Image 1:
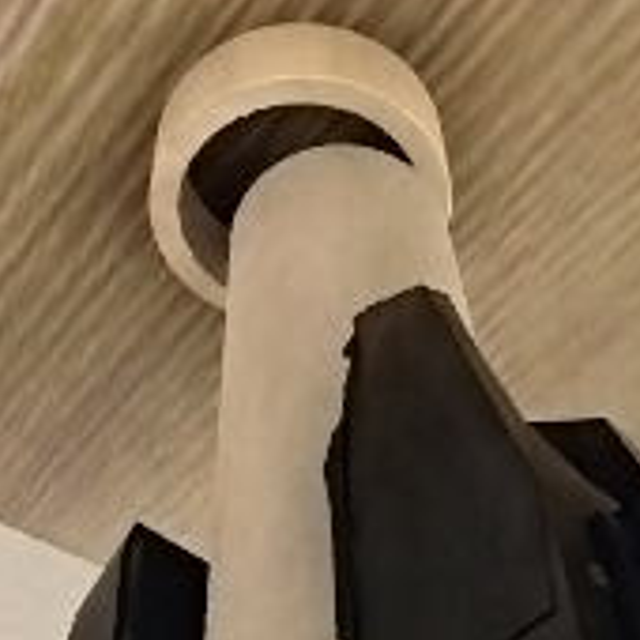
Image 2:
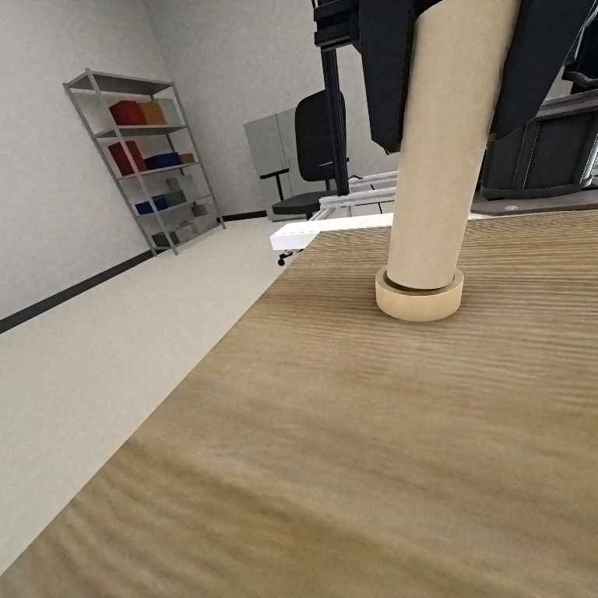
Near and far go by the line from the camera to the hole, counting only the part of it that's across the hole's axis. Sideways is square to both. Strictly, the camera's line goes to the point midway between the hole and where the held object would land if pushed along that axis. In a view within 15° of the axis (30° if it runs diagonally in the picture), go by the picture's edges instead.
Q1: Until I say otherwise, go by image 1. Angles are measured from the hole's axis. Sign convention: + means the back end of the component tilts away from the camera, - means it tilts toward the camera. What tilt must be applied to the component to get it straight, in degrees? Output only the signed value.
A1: +7
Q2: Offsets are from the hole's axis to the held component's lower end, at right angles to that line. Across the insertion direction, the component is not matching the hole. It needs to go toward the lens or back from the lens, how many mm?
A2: Toward the lens, 3.3 mm.
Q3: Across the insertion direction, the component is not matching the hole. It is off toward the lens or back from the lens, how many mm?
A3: Back from the lens, 3.3 mm.
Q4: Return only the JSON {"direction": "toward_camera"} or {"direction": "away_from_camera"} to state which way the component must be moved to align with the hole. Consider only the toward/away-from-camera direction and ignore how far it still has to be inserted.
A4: {"direction": "toward_camera"}
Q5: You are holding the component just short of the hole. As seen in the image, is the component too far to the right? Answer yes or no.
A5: Yes
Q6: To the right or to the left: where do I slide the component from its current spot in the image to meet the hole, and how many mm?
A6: To the left, 5.1 mm
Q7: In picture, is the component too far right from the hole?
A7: Yes
